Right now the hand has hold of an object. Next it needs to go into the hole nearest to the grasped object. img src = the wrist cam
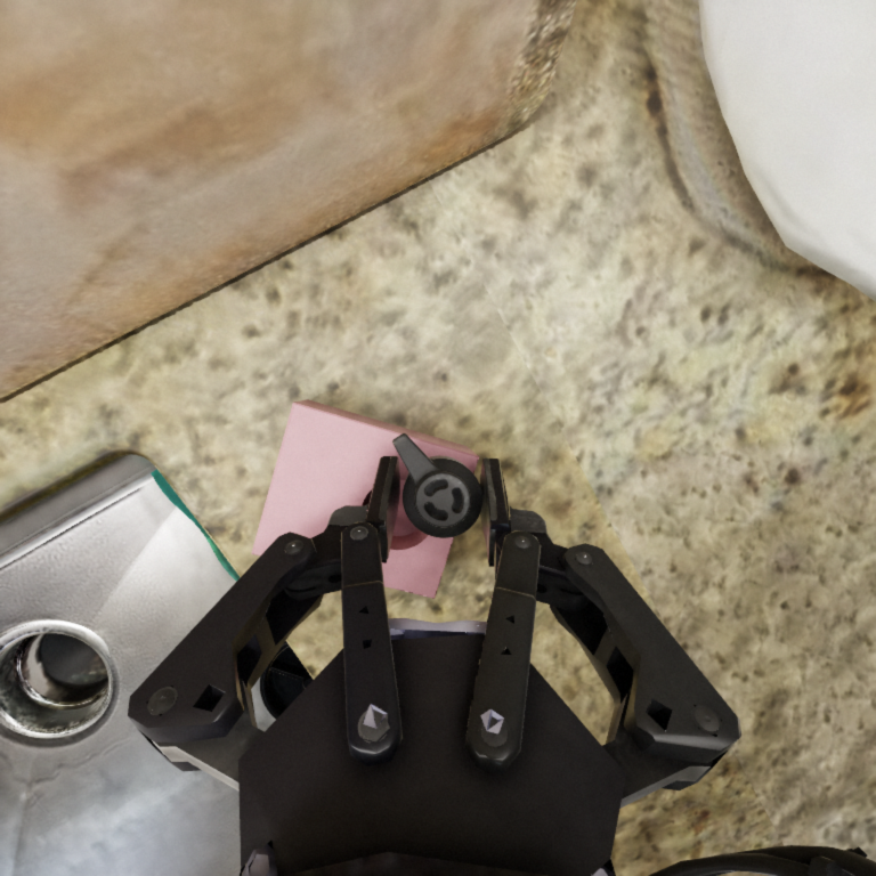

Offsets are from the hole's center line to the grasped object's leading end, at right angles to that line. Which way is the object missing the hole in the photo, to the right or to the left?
It's missing it to the right.

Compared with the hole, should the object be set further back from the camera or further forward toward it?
Further back

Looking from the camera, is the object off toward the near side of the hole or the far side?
Near side

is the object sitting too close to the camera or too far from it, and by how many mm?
too close to the camera, 6.6 mm

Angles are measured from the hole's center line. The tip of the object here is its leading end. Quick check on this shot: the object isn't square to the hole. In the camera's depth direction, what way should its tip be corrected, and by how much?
Toward the camera, 8.3°

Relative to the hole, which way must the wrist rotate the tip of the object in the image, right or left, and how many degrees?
Left, 1.8 degrees
